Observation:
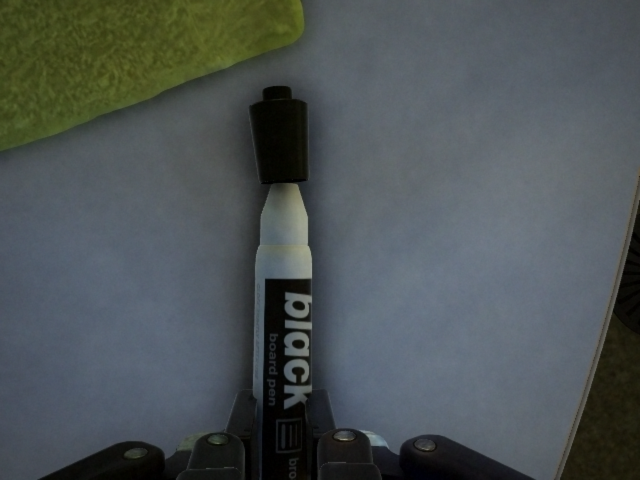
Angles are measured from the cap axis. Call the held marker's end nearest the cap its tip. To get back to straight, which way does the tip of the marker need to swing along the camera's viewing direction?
Toward the camera
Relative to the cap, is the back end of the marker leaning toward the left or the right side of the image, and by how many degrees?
Toward the left side, 5 degrees
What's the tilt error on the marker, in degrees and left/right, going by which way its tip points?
5° right
